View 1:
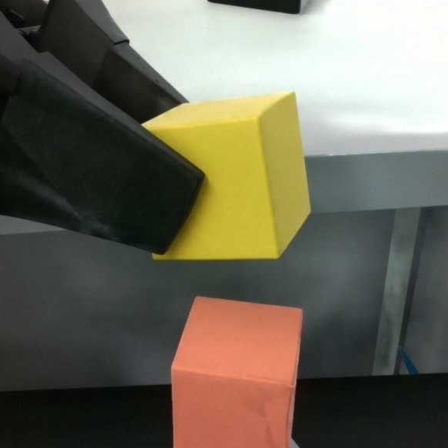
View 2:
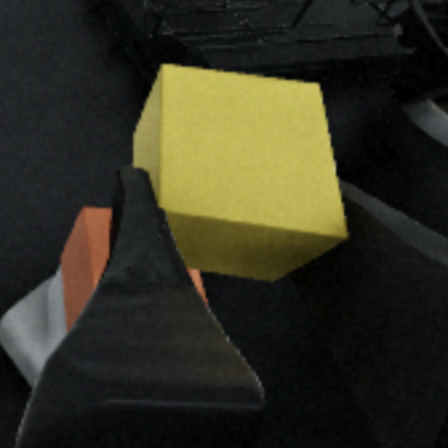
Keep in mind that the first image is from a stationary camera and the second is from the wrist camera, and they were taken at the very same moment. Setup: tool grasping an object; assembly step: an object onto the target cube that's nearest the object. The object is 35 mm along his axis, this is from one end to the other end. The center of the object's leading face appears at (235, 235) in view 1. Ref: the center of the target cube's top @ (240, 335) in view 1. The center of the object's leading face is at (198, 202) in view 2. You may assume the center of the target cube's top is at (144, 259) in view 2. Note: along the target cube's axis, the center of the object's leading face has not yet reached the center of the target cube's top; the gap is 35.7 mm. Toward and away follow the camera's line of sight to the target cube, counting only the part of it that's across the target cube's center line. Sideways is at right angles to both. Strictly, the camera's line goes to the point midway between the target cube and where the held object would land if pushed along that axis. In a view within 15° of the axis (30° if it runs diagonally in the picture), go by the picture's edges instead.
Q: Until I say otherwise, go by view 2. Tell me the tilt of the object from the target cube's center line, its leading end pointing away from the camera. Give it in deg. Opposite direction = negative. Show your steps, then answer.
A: Leading end at (198, 202)
30 mm back along its center line: (236, 151)
If it were straight, that would be at (252, 127)
The difference has a component of 24.0 px closer to the camera
At about 3.02 px/mm, that's 24.0 / 3.02 = 7.9 mm
Its upper end leans asin(7.9 / 30) = 15° that way, so its leading end points farther from the camera
So: 15
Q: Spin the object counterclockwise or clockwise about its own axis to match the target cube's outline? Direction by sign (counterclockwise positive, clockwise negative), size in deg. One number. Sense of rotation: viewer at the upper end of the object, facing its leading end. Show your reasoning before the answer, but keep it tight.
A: Across its leading end, its midline runs from (131, 192) to (266, 212)
Matched to the target cube, that would run from (131, 203) to (264, 201)
So it's rolled about 10° clockwise
So: 10
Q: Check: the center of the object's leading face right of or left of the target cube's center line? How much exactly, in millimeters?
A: right, 3.0 mm
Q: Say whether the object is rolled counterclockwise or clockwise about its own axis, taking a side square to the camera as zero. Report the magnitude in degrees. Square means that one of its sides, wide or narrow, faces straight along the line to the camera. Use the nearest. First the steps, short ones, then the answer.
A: Across its leading end, its midline runs from (131, 192) to (266, 212)
Square to the camera, that would run from (143, 160) to (258, 248)
So it's rolled about 34° counterclockwise
So: counterclockwise, 34°
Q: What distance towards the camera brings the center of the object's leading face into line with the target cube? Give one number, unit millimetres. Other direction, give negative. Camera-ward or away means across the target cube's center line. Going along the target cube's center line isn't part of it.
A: -0.2
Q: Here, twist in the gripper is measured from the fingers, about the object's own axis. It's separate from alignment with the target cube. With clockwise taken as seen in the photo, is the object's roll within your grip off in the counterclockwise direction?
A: No
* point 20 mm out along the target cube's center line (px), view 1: (242, 280)
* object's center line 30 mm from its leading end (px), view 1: (218, 127)
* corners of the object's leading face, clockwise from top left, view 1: (152, 261), (201, 216), (311, 212), (279, 260)
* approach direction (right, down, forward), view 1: [-0.01, 0.88, 0.48]
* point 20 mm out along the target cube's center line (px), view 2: (167, 225)
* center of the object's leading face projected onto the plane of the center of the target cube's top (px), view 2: (151, 266)
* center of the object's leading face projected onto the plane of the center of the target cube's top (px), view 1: (232, 339)
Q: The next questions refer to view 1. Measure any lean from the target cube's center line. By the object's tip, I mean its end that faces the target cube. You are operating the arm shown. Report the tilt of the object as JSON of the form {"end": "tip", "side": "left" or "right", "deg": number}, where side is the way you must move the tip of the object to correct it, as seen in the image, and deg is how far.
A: {"end": "tip", "side": "left", "deg": 10}
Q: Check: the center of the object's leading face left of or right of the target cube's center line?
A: left
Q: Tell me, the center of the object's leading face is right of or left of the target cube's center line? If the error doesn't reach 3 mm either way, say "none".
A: none
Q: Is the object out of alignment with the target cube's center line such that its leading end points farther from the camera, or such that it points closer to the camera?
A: closer
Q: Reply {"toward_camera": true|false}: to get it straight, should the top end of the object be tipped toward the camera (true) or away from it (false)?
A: {"toward_camera": true}
